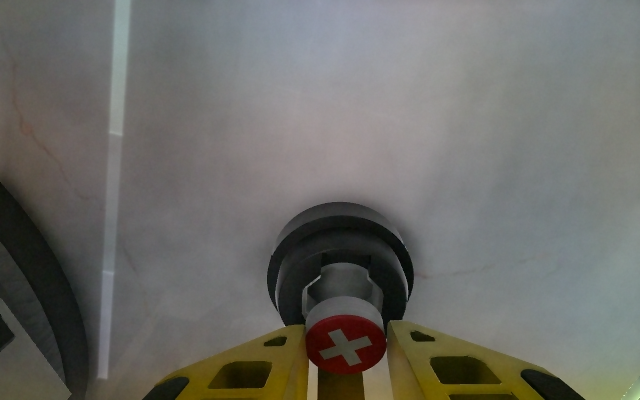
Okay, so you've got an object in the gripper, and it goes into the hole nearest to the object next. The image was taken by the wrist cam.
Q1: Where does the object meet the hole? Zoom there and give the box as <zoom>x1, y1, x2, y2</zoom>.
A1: <zoom>240, 190, 450, 400</zoom>
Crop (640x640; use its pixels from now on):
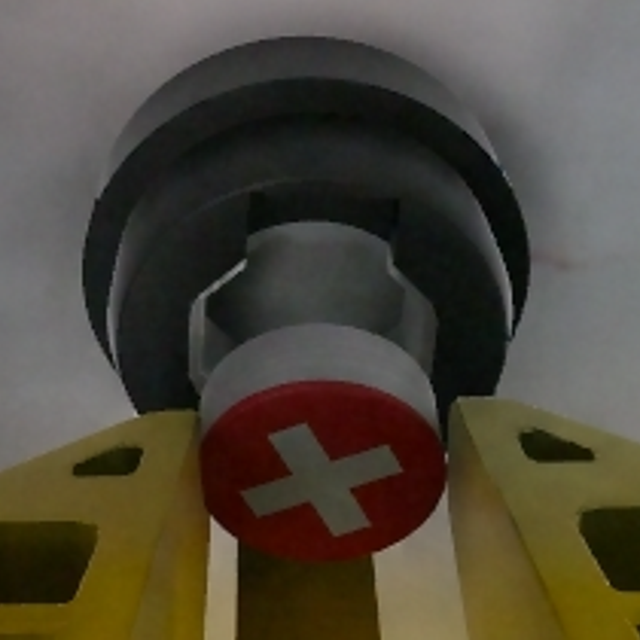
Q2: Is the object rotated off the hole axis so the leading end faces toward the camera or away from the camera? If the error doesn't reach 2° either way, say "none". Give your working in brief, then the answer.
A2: If it were straight, the object would be seen about 41° from end-on
It's seen about 47° from end-on
Its tail end leans 47 - 41 = 6° away from the camera, so its leading end points toward the camera
So: Toward
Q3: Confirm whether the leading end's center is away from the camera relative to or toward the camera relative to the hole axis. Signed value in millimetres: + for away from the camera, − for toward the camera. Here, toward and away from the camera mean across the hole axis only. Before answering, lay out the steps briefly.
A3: Leading end at (316, 410), hole at (312, 335)
Gap along the axis ≈ 11.8 mm
Pushed straight in, it lands at (309, 331)
Its miss has a component of 3.9 px toward the camera
Scale that way ≈ 7.96 px/mm
Offset = 3.9 / 7.96 = 0.5 mm
So: -0.5
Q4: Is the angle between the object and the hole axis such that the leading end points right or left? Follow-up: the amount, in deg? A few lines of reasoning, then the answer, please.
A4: Leading end at (316, 410)
10 mm back along its center line: (321, 501)
If it were straight, that would be at (324, 491)
The difference has a component of 3.5 px left
At about 11.75 px/mm, that's 3.5 / 11.75 = 0.3 mm
Its tail end leans asin(0.3 / 10) = 2° that way, so its leading end points right
So: 2° right
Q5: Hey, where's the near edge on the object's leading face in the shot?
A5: (308, 320)
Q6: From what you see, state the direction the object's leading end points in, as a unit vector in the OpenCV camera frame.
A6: [0.02, -0.45, 0.89]
